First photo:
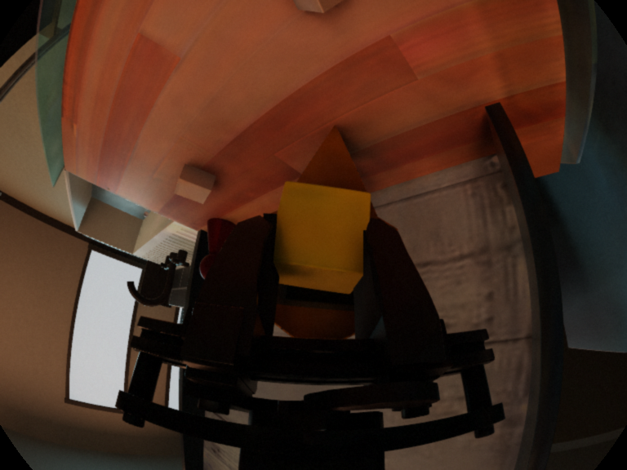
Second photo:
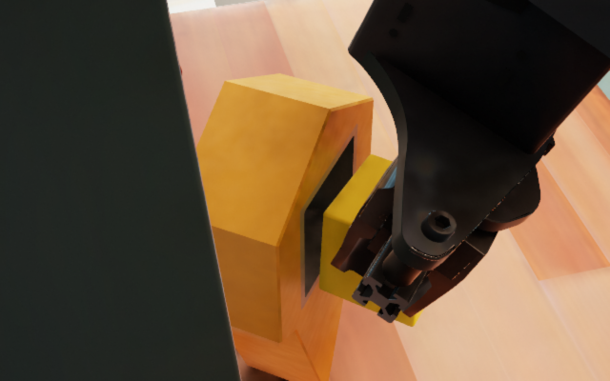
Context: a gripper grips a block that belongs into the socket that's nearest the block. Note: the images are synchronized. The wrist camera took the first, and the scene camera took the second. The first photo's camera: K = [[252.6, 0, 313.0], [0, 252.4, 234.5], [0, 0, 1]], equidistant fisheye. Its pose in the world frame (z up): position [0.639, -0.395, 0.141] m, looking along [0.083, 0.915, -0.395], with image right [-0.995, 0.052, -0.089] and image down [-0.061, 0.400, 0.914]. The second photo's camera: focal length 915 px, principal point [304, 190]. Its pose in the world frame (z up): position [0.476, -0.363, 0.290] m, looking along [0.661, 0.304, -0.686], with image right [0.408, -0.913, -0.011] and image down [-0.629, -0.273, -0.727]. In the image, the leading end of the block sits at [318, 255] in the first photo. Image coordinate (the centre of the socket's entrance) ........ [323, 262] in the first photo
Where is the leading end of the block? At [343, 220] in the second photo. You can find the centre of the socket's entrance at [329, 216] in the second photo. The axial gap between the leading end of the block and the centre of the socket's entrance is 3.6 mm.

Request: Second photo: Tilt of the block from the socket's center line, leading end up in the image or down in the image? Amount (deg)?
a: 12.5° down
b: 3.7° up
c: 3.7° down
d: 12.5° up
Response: b
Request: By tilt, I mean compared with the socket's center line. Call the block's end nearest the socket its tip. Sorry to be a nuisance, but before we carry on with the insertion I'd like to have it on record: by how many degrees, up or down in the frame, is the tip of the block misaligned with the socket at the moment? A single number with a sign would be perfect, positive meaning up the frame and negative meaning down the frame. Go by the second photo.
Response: +3.7°
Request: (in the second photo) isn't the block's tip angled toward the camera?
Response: no
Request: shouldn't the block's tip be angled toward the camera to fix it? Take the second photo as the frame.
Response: yes
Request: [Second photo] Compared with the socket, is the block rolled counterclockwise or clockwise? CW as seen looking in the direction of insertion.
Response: clockwise
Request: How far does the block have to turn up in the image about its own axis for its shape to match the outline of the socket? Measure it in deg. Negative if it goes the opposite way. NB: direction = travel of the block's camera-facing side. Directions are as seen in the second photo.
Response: -2.8
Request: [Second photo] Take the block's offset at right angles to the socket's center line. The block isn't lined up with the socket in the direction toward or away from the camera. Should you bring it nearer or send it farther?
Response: Nearer
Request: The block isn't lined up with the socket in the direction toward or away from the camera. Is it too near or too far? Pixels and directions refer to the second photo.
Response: Too far
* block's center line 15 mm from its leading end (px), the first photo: [320, 241]
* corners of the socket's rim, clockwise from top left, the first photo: [288, 224], [364, 229], [361, 305], [278, 298]
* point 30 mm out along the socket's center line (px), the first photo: [321, 234]
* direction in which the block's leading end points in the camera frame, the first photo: [-0.02, 0.41, 0.91]
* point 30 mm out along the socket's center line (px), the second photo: [432, 247]
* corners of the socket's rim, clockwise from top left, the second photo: [354, 134], [350, 220], [304, 298], [304, 212]
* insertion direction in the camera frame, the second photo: [-0.91, -0.27, 0.30]
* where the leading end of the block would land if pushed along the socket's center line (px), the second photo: [332, 217]
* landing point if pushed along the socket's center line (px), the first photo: [319, 258]
